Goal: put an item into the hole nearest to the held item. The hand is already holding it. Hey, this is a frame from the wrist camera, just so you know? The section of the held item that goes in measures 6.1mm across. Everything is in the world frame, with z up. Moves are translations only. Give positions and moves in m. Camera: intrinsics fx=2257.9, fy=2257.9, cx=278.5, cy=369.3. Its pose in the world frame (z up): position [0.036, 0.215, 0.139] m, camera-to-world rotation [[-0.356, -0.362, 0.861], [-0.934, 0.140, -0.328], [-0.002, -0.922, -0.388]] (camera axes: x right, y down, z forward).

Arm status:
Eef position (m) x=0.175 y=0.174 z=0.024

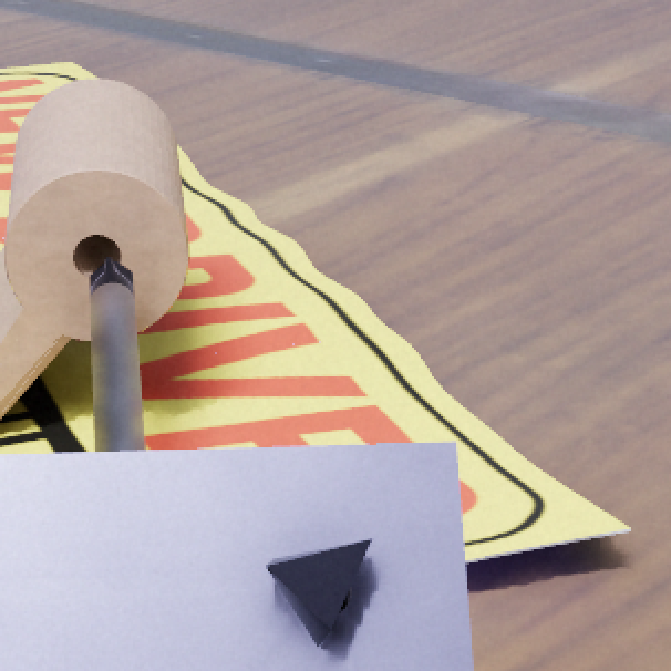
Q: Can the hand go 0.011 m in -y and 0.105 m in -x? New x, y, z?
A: x=0.070 y=0.163 z=0.024
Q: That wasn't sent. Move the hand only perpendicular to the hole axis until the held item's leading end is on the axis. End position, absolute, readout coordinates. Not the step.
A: x=0.176 y=0.176 z=0.024
